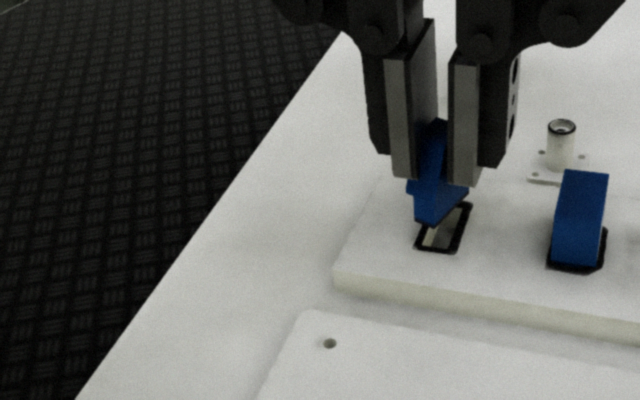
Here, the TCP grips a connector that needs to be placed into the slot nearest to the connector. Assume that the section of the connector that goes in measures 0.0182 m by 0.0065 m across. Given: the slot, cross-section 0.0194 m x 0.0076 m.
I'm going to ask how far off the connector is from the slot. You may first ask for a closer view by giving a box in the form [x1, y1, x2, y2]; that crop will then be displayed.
[390, 100, 560, 270]
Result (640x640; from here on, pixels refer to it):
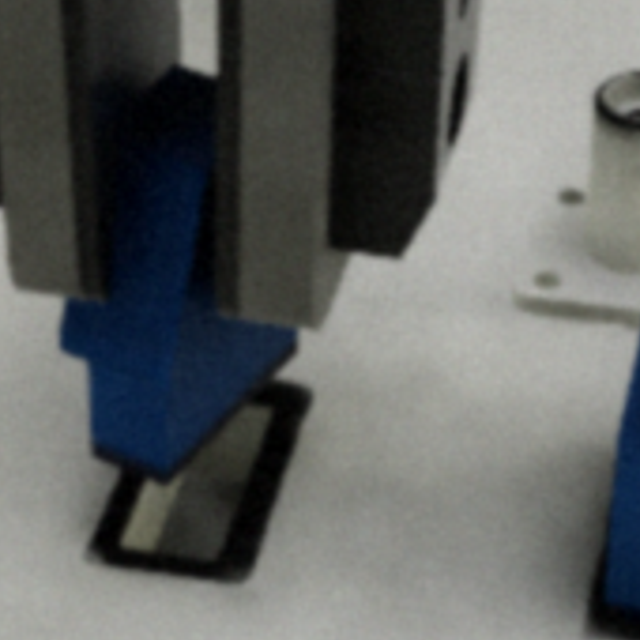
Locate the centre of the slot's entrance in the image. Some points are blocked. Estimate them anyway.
[198, 471]
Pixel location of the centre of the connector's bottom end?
[196, 402]
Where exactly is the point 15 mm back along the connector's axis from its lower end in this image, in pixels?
[193, 240]
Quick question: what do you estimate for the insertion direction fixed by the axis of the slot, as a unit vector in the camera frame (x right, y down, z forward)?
[0.10, 0.79, 0.60]
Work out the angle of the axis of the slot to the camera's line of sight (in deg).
51
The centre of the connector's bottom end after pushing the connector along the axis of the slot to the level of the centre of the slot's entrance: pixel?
[197, 467]
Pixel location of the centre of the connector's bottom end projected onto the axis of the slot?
[197, 406]
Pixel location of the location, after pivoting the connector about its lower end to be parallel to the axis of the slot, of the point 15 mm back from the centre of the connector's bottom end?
[193, 236]
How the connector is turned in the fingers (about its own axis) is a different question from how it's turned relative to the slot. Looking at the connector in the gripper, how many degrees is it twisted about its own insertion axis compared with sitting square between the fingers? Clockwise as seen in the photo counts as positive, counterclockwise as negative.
18°
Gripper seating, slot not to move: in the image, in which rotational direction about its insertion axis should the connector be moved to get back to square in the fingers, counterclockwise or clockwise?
Counterclockwise
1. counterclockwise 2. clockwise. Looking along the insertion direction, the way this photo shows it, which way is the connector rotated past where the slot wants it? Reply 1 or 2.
2
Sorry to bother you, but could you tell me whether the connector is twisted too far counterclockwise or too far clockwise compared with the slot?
Clockwise
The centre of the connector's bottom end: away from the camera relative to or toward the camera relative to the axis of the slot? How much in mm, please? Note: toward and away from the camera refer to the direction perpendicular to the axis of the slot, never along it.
0.5 mm away
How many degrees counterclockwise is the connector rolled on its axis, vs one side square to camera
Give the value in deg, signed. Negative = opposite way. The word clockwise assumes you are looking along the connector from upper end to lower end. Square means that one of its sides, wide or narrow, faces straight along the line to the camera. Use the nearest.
-33
